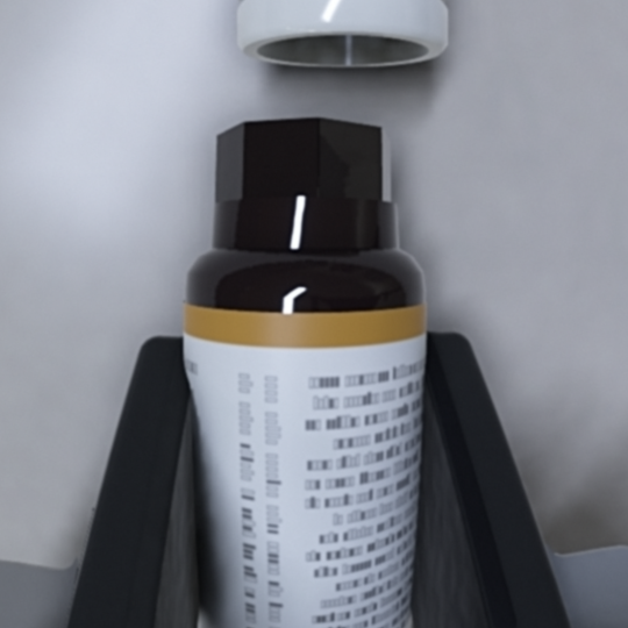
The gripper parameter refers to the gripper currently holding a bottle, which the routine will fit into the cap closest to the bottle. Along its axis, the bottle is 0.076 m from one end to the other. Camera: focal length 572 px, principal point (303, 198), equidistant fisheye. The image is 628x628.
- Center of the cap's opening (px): (342, 51)
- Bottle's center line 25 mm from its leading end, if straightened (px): (304, 370)
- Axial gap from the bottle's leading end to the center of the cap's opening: 9 mm
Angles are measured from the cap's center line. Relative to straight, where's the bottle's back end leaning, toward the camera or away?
It's leaning toward the camera.
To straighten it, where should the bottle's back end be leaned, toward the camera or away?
It should be leaned away from the camera.
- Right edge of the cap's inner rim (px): (428, 53)
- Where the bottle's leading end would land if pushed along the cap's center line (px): (305, 47)
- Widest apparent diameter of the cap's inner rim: 172 px
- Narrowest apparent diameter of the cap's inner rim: 31 px
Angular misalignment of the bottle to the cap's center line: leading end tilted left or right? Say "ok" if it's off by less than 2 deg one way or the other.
ok
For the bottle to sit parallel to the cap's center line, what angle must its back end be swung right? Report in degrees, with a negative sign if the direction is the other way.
0
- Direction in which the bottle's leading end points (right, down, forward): [0.00, -1.00, 0.10]
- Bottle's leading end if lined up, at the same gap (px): (342, 138)
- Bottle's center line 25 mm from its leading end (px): (304, 383)
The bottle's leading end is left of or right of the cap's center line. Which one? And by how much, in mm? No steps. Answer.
Left, 4 mm
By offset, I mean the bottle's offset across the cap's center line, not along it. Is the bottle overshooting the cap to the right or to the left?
left
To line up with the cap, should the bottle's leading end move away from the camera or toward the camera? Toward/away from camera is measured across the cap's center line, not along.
Away
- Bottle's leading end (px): (304, 137)
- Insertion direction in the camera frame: [0.00, -1.00, -0.08]
